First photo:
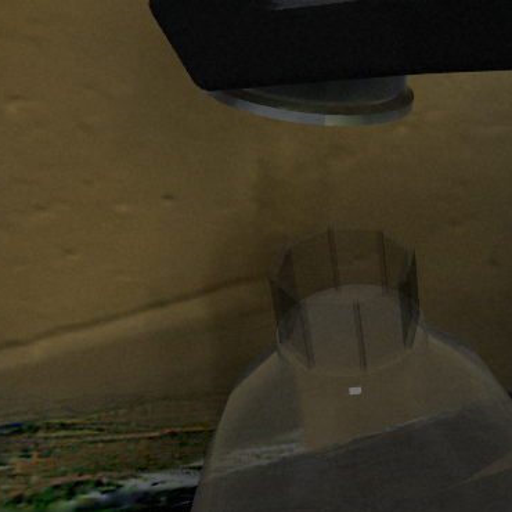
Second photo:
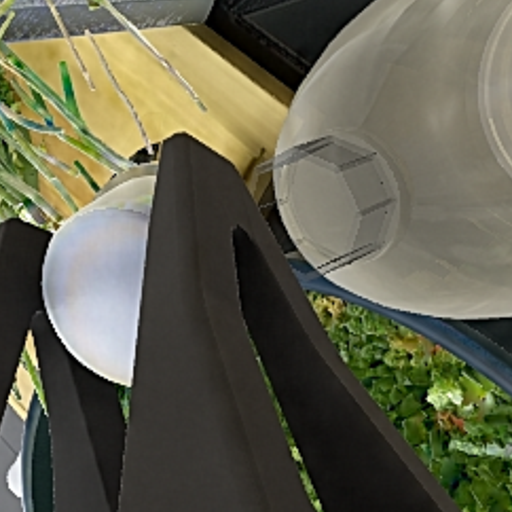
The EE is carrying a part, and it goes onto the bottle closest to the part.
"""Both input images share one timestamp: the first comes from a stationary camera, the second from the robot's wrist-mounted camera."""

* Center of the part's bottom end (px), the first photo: (306, 90)
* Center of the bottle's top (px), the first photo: (342, 262)
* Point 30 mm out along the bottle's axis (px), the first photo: (321, 103)
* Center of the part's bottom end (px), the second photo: (173, 258)
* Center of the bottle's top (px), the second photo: (299, 215)
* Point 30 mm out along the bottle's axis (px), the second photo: (203, 254)
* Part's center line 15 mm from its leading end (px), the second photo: (134, 293)
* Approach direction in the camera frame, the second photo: [0.63, -0.24, 0.74]
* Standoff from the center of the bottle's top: 33.6 mm
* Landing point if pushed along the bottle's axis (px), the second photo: (283, 215)
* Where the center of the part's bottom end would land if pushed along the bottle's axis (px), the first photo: (330, 272)
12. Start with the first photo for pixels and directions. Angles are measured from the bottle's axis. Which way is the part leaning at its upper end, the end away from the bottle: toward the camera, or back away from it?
Back away from it
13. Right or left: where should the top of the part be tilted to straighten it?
left
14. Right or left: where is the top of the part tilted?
right
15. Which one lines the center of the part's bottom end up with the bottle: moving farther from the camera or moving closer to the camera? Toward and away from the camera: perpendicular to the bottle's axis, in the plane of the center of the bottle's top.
Farther
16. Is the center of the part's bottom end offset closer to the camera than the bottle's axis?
Yes
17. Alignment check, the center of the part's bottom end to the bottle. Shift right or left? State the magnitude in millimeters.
Right, 2.1 mm
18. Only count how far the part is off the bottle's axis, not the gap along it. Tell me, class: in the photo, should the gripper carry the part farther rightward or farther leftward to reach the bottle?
It should carry it farther rightward.
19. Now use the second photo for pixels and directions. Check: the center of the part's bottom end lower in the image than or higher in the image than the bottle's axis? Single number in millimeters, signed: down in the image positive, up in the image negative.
-1.1
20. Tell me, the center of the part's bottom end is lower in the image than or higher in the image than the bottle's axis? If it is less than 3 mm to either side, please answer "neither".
neither
